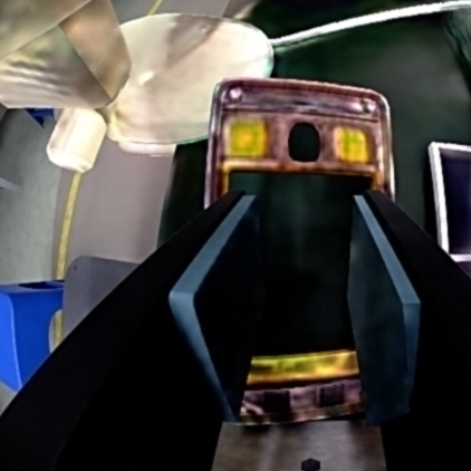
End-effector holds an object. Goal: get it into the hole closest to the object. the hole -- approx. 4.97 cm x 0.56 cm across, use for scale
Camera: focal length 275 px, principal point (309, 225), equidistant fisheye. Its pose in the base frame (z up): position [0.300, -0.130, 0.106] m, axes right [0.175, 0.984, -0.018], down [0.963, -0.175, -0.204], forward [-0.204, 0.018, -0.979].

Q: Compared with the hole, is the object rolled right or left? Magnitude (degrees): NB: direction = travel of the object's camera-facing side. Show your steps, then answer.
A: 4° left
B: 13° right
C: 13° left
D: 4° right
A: Across its leading end, its midline runs from (228, 421) to (375, 404)
Matched to the hole, that would run from (230, 411) to (380, 413)
So it's rolled about 13° right
Answer: B
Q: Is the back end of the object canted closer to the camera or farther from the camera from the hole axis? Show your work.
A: If it were straight, the object would be seen about 44° from end-on
It's seen about 51° from end-on
Its back end leans 51 - 44 = 7° farther from the camera, so its leading end points closer to the camera
Answer: farther
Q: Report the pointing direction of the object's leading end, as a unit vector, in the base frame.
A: [0.97, -0.17, -0.19]
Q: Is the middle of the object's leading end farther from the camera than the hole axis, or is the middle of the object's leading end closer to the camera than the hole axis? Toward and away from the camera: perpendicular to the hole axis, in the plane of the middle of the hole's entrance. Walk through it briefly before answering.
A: Leading end at (305, 416), hole at (311, 415)
Gap along the axis ≈ 2.6 mm
Pushed straight in, it lands at (305, 422)
Its miss has a component of 6.6 px closer to the camera
Scale that way ≈ 2.18 px/mm
Offset = 6.6 / 2.18 = 3.0 mm
Answer: closer
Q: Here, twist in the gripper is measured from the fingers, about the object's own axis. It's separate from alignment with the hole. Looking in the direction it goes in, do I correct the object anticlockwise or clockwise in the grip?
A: clockwise
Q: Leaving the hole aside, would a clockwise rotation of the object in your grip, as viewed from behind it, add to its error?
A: No
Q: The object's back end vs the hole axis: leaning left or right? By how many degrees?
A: right, 1°
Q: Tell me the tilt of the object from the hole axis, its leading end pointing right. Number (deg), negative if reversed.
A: -1
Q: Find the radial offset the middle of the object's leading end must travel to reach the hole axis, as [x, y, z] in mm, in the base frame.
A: [-0.6, 2.0, -2.9]
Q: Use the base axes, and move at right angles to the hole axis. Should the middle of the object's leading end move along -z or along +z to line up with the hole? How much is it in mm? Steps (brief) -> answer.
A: Move right ≈ 1.9 mm, along [0.16, 0.99, -0.03]
Move farther from the camera ≈ 3.0 mm, along [-0.31, 0.02, -0.95]
z: 1.9 × -0.03 + 3.0 × -0.95 = -2.9 mm
Answer: -z, 2.9 mm
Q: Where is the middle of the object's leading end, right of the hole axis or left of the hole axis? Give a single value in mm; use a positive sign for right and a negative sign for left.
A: -1.9
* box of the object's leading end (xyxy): [228, 402, 378, 426]
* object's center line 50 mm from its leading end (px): (304, 251)
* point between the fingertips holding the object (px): (304, 250)
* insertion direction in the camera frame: [0.01, 0.99, 0.11]
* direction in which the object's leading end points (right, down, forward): [0.00, 1.00, -0.01]
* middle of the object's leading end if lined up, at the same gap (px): (311, 409)
